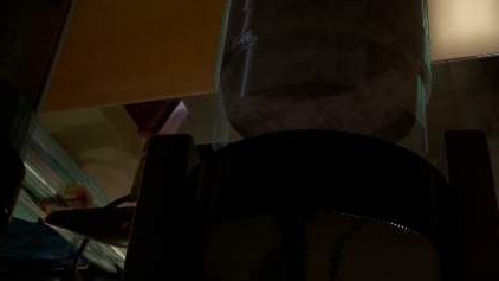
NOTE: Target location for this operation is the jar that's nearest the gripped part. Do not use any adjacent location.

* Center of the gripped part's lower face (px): (317, 202)
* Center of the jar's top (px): (320, 111)
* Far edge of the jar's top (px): (318, 163)
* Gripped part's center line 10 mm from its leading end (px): (315, 257)
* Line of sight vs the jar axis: 54°
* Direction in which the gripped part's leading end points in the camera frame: [0.05, -0.81, 0.59]
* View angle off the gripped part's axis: 61°

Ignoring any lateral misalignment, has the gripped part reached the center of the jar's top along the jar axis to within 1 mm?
No
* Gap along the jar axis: 20 mm
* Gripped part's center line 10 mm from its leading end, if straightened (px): (314, 257)
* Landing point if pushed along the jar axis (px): (321, 105)
